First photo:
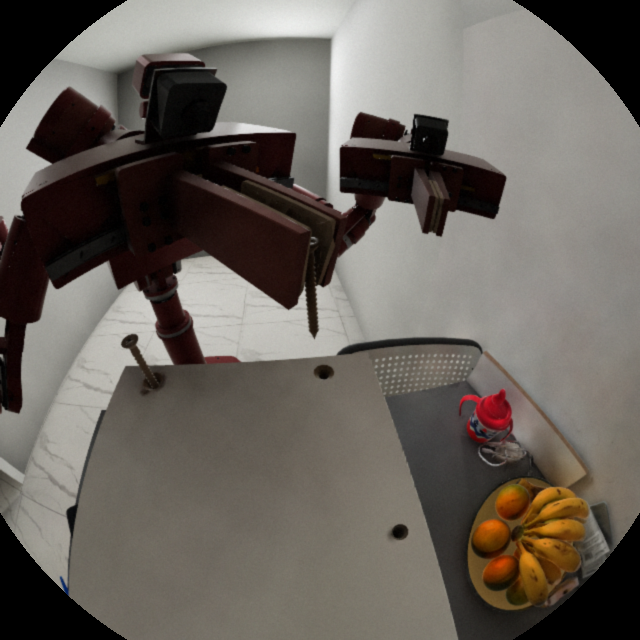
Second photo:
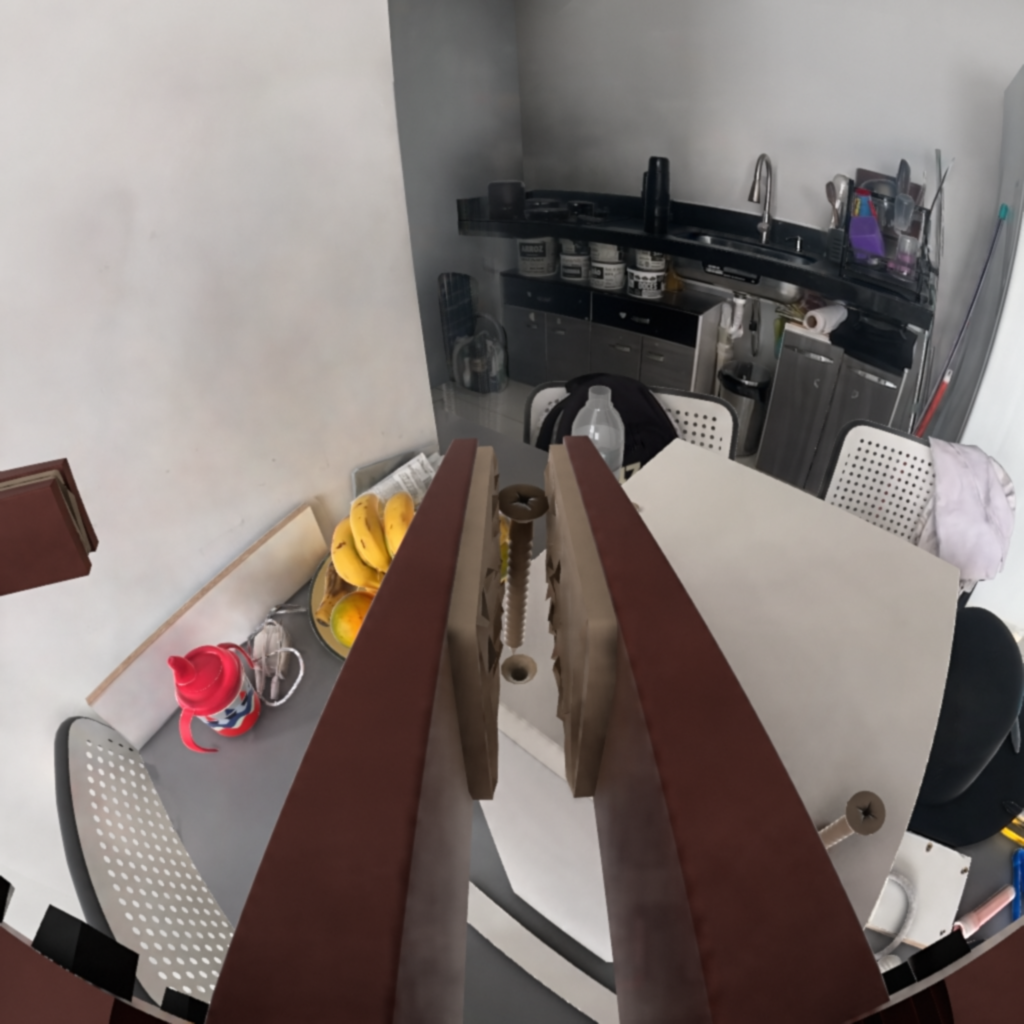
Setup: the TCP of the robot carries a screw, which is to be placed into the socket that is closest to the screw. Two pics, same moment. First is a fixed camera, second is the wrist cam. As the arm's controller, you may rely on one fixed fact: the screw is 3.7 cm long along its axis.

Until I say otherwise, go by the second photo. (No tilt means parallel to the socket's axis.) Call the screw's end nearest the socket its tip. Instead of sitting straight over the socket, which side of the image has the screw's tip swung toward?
Left
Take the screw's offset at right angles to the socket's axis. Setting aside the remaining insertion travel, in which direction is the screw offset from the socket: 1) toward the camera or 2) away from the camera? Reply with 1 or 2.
1
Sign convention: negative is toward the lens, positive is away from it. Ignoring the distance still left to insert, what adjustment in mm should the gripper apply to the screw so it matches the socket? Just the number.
5.1
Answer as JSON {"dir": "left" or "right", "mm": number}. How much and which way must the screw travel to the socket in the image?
{"dir": "right", "mm": 0.9}
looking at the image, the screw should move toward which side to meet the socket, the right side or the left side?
the right side
